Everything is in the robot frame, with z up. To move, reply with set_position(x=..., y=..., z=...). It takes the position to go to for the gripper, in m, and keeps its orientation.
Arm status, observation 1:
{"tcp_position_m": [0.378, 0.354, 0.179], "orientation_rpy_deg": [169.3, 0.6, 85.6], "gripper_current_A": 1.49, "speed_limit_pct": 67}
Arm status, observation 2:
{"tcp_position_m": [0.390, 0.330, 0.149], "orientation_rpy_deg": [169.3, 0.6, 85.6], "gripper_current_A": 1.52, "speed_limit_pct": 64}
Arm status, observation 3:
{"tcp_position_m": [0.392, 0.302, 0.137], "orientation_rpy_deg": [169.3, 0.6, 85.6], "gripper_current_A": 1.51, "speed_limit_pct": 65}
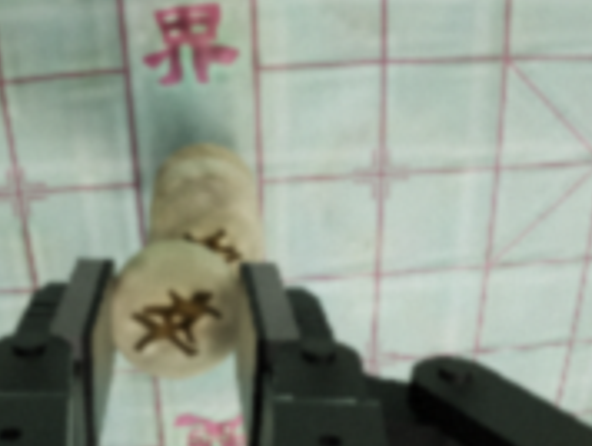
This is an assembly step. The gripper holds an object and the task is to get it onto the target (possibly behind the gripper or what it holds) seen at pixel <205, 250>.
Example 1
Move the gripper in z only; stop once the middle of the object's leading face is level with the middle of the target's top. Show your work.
Now at [0.392, 0.302, 0.137]
Move by [0.000, 0.000, -0.020]
x: 0.392 + 0.000 = 0.392
y: 0.302 + 0.000 = 0.302
z: 0.137 - 0.020 = 0.117
Final answer: set_position(x=0.392, y=0.302, z=0.117)

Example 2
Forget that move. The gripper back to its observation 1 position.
set_position(x=0.378, y=0.354, z=0.179)
